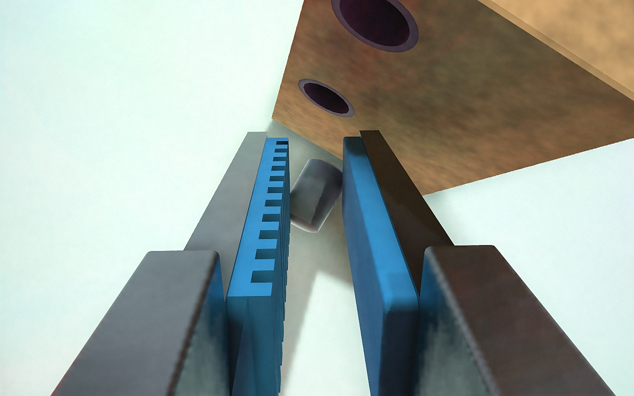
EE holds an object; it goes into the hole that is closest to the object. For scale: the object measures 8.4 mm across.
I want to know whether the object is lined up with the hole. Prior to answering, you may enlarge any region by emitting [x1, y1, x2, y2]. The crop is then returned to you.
[210, 50, 470, 310]
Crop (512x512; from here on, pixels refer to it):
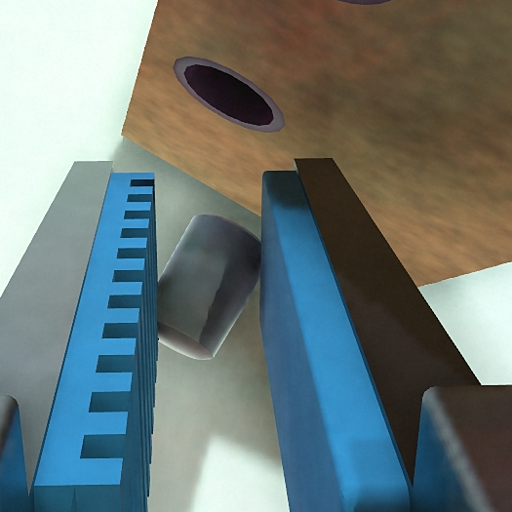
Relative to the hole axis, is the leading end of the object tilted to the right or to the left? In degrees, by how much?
0°
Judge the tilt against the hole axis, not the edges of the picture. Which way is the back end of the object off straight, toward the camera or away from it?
Toward the camera, by 4°.
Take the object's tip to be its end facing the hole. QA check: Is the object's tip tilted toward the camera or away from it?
The tip is tilted 4° away from the camera.
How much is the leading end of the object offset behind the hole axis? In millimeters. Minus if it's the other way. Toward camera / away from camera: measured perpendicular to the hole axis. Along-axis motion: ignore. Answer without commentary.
2.2
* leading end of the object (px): (233, 233)
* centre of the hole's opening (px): (228, 96)
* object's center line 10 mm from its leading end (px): (185, 322)
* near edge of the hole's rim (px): (236, 77)
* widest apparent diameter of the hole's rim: 101 px
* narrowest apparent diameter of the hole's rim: 37 px
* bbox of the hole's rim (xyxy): [184, 65, 273, 125]
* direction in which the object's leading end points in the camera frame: [0.46, -0.85, 0.24]
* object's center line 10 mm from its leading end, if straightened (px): (184, 322)
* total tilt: 4°
